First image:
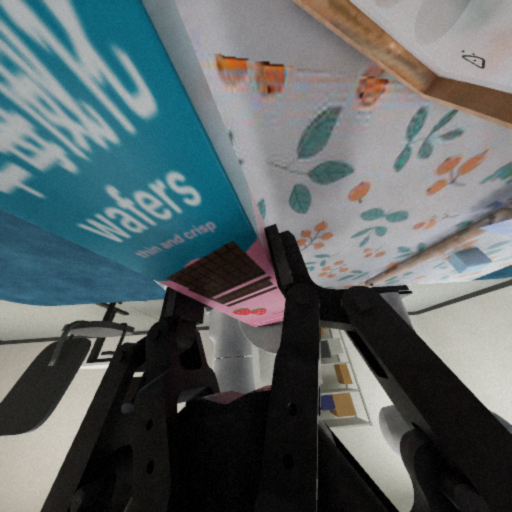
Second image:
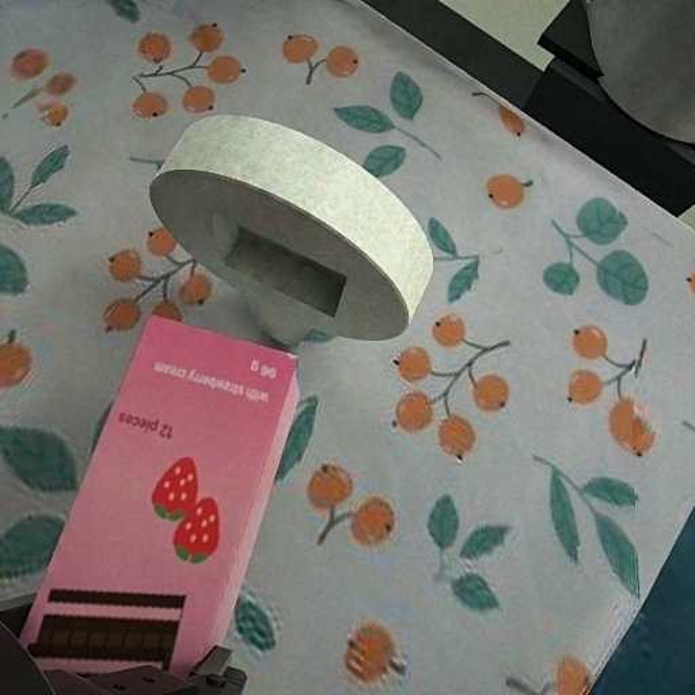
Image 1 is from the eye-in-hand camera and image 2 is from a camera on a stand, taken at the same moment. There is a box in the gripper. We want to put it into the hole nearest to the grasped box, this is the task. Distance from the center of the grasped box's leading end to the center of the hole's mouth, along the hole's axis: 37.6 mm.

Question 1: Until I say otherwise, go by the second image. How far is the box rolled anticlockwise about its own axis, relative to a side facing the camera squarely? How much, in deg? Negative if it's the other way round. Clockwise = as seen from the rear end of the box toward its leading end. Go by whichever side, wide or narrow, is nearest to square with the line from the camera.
13
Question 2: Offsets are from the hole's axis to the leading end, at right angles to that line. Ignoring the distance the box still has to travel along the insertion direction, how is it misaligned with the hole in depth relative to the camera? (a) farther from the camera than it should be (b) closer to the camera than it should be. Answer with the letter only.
b
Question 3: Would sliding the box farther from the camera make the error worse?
No
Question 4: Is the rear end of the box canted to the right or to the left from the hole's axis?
right
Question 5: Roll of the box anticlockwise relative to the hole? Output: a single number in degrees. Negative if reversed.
5
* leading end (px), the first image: (273, 301)
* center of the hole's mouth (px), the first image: (276, 306)
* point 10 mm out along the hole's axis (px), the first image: (275, 304)
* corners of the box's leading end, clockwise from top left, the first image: (250, 289), (290, 277), (302, 316), (254, 327)
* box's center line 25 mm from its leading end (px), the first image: (267, 294)
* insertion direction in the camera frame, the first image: [0.19, 0.54, 0.82]
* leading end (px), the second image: (233, 351)
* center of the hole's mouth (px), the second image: (278, 269)
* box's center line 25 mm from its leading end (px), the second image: (209, 417)
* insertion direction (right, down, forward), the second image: [0.42, -0.86, 0.29]
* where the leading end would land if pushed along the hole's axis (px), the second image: (280, 265)
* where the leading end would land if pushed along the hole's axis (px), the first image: (276, 310)
